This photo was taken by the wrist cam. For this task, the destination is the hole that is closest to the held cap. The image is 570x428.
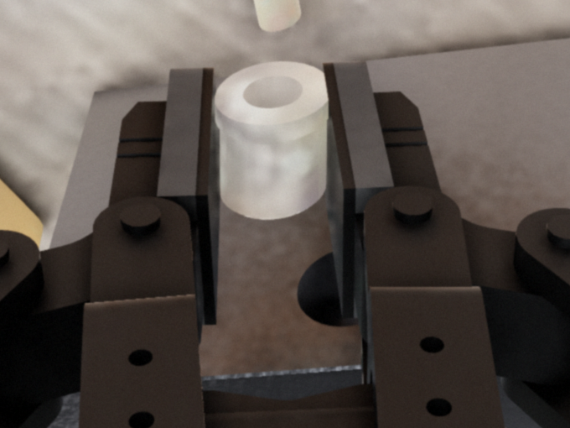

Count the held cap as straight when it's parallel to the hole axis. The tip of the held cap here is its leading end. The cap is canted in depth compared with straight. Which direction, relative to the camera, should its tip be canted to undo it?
Away from the camera

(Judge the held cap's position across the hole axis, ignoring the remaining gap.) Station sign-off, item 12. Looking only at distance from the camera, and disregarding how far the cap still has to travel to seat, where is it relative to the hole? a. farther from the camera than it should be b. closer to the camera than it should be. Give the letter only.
b

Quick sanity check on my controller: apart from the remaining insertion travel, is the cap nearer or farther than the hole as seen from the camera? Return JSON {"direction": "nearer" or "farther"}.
{"direction": "nearer"}

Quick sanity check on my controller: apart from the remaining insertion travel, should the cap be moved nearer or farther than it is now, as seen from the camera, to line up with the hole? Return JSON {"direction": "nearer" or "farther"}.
{"direction": "farther"}

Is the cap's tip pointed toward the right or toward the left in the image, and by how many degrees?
Toward the left, 11°

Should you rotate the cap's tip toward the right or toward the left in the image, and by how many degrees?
Toward the right, 11°

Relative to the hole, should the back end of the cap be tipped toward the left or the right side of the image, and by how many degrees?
Toward the left side, 11 degrees

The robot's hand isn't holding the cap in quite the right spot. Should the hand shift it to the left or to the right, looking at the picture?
It should shift it to the right.

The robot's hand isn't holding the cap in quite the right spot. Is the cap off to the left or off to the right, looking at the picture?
It's off to the left.

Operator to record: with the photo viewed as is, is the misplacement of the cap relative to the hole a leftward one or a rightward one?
Leftward
